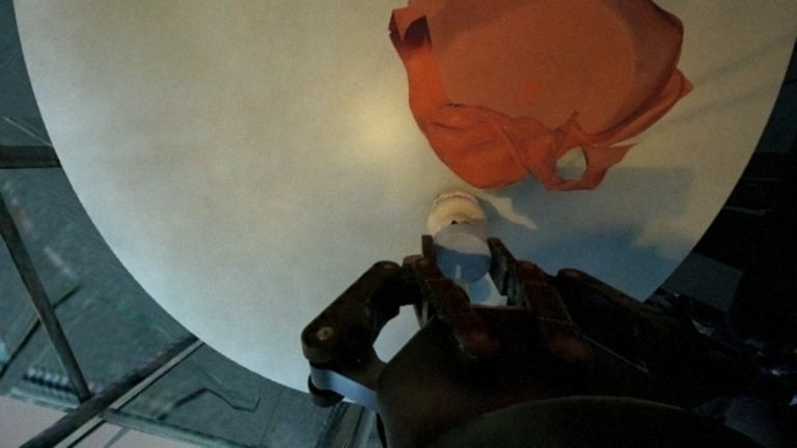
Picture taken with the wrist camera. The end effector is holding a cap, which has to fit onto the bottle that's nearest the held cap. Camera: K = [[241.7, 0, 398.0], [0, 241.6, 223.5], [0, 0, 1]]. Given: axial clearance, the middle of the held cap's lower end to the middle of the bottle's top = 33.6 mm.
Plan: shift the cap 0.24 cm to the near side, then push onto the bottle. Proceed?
Not yet. That move goes the wrong way. Swing the cap's tail end 8 degrees to the near side, pivoting on its leading end. Shift the cap 0.24 cm to the far side. Then slide it straight on.
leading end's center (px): [458, 248]
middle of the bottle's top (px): [457, 236]
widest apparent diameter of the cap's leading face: 57 px
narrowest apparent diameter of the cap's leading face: 48 px
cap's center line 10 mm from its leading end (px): [459, 256]
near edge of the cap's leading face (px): [456, 223]
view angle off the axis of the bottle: 19 degrees
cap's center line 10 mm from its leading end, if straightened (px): [459, 254]
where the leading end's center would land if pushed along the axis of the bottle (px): [457, 233]
